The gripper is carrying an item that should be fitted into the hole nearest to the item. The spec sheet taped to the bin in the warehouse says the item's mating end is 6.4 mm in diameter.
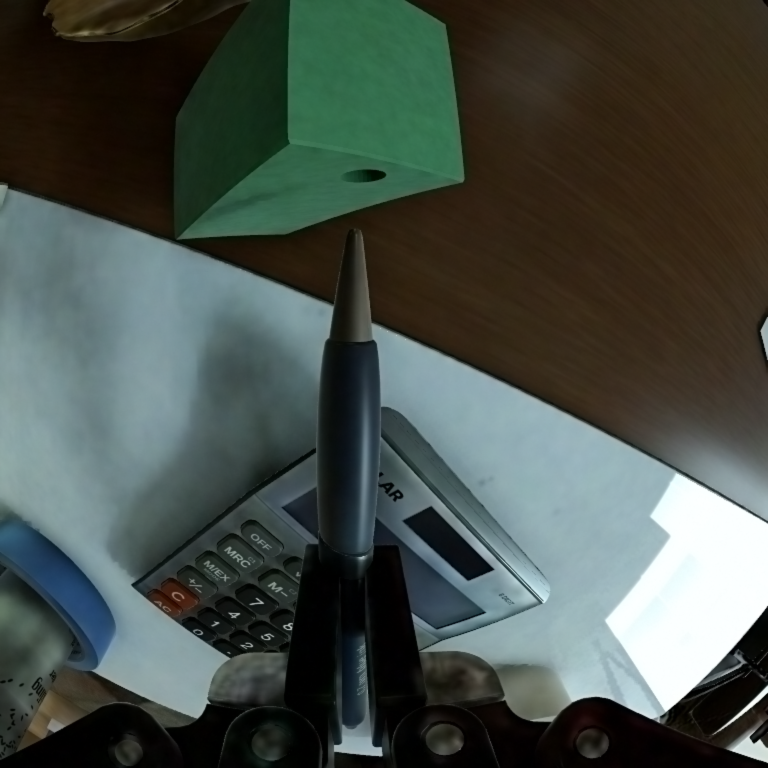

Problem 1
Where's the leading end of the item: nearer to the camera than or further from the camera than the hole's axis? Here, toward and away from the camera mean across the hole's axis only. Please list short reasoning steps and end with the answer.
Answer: Leading end at (354, 228), hole at (363, 176)
Gap along the axis ≈ 8.8 mm
Pushed straight in, it lands at (351, 172)
Its miss has a component of 4.9 px nearer to the camera
Scale that way ≈ 1.85 px/mm
Offset = 4.9 / 1.85 = 2.6 mm
Answer: nearer
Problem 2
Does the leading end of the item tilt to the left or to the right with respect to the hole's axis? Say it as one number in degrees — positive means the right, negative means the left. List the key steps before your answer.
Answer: Leading end at (354, 228)
50 mm back along its center line: (344, 523)
If it were straight, that would be at (376, 524)
The difference has a component of 31.8 px to the left
At about 5.51 px/mm, that's 31.8 / 5.51 = 5.8 mm
Its back end leans asin(5.8 / 50) = 7° that way, so its leading end points to the right
Answer: +7
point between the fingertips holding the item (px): (350, 575)
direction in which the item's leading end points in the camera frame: [0.06, -0.96, -0.26]
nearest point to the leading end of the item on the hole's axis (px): (366, 230)
